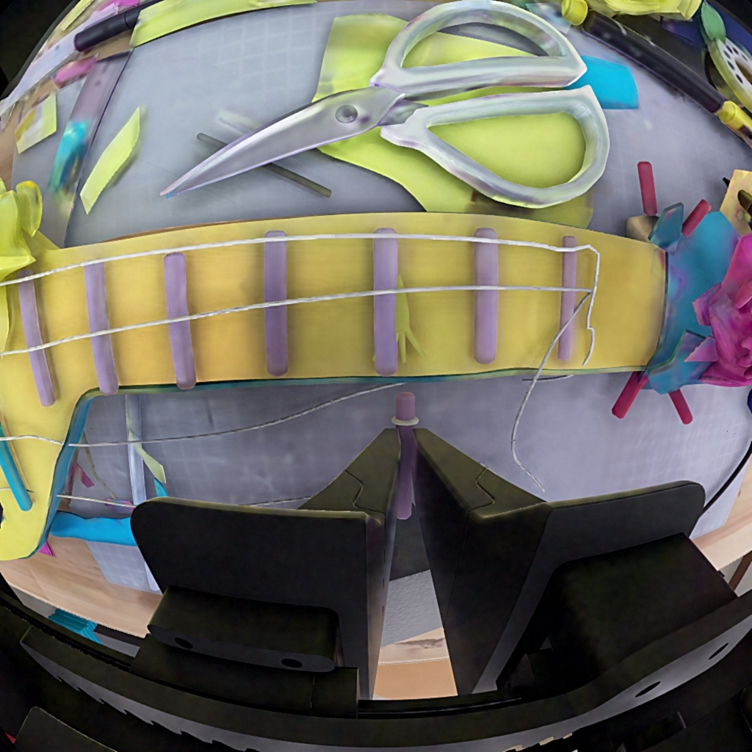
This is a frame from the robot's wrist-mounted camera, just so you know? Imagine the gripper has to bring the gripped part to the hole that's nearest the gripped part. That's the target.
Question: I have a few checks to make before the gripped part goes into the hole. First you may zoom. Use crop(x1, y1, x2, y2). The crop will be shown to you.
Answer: crop(300, 390, 520, 610)
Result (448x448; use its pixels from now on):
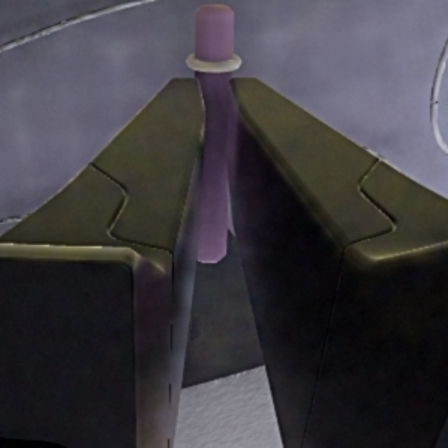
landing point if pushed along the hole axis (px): (203, 337)
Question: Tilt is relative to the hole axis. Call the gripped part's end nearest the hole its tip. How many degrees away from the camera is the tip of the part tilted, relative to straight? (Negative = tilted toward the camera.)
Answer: -8°
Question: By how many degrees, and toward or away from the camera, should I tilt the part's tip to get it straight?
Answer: 8 degrees, away from the camera.
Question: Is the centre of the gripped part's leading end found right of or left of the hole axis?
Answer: right
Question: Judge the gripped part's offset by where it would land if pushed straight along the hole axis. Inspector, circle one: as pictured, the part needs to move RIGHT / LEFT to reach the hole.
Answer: Left
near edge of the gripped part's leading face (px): (208, 265)
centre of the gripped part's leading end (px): (208, 256)
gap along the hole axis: 17.8 mm
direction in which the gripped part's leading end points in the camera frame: [0.00, 0.99, 0.13]
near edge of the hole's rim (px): (176, 343)
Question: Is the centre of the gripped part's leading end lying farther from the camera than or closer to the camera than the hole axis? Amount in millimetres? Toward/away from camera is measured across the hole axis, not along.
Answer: 2.6 mm closer
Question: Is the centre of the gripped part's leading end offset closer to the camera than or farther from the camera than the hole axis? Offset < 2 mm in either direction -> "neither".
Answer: closer
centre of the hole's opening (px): (177, 326)
